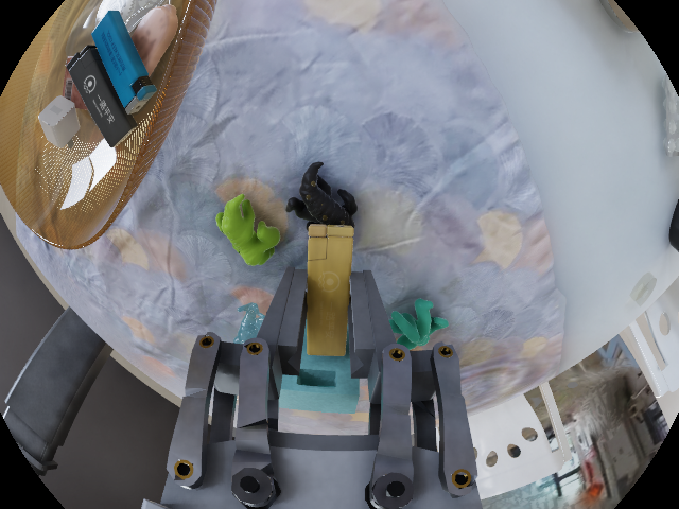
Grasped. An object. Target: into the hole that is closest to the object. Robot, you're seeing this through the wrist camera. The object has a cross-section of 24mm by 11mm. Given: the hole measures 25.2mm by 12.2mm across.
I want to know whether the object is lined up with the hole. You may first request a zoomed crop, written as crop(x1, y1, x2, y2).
crop(210, 200, 440, 430)
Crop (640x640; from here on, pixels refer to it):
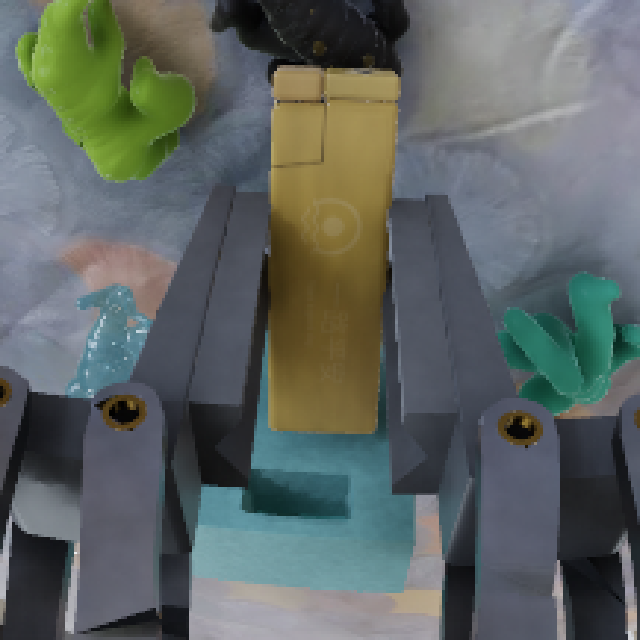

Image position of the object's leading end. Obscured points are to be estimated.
(322, 421)

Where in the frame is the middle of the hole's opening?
(298, 494)

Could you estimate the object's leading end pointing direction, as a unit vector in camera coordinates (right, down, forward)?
[-0.05, 0.97, 0.23]

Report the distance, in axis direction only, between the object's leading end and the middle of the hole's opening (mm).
8 mm

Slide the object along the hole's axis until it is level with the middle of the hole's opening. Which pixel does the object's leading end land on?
(322, 440)

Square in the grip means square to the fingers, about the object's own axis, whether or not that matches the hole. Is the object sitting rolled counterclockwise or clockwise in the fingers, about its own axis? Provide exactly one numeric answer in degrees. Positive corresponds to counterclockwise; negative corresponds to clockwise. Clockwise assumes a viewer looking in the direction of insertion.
1

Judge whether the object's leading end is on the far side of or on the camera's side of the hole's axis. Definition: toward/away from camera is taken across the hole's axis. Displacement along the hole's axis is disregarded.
Far side

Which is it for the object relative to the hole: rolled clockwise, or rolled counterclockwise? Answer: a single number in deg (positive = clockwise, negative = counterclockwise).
-4

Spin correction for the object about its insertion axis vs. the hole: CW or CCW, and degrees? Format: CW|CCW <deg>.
CW 4

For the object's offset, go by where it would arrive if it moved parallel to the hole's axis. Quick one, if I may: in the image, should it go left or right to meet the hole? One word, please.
left

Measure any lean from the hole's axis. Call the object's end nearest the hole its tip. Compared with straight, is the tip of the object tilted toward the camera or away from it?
The tip is tilted 20° toward the camera.

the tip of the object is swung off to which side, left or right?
left

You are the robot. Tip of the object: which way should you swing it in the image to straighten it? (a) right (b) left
a
